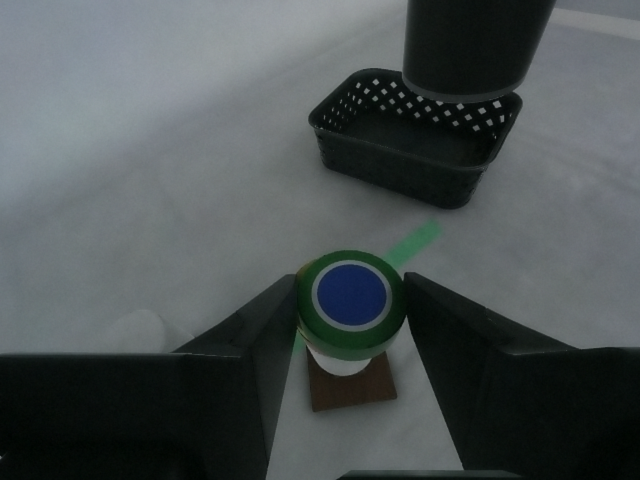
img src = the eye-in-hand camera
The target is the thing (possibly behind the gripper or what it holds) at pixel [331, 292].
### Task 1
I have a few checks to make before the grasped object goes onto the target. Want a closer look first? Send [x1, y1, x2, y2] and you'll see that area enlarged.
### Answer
[220, 190, 500, 470]
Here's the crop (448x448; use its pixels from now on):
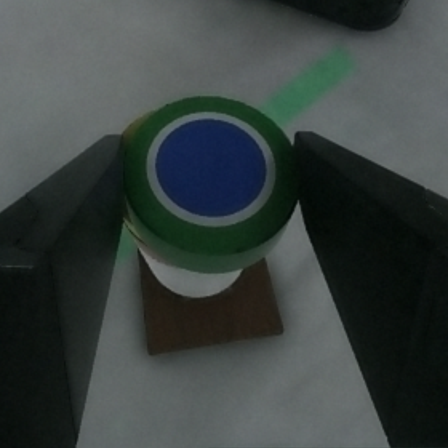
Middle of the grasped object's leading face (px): (207, 190)
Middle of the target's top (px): (179, 164)
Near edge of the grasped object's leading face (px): (225, 274)
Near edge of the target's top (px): (191, 238)
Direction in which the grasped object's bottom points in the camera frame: [0.03, 0.64, 0.77]
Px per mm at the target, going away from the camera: 3.3
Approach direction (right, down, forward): [0.13, 0.58, 0.80]
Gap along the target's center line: 6.2 mm
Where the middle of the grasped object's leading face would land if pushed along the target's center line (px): (208, 200)
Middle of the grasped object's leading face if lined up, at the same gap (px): (176, 154)

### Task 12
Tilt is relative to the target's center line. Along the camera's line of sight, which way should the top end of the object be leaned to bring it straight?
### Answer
Toward the camera

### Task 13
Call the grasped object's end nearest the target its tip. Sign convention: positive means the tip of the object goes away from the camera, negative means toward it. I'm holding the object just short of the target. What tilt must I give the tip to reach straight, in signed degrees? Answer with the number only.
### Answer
3

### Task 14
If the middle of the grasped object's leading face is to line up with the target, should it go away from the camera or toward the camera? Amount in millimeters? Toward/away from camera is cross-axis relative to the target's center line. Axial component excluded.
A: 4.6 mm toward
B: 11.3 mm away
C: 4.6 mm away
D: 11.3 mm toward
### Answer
B

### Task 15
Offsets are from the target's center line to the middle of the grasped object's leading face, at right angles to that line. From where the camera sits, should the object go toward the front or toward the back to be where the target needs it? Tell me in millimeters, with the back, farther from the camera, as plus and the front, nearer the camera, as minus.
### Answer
+11.3 mm

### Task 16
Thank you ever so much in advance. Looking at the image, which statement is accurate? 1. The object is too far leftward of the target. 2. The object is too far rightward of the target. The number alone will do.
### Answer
2

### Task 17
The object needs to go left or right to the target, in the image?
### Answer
Left

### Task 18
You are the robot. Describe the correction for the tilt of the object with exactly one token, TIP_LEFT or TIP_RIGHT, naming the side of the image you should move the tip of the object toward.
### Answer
TIP_RIGHT

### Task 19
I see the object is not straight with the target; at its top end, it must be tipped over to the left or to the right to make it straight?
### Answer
It must be tipped to the left.
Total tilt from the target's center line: 7°
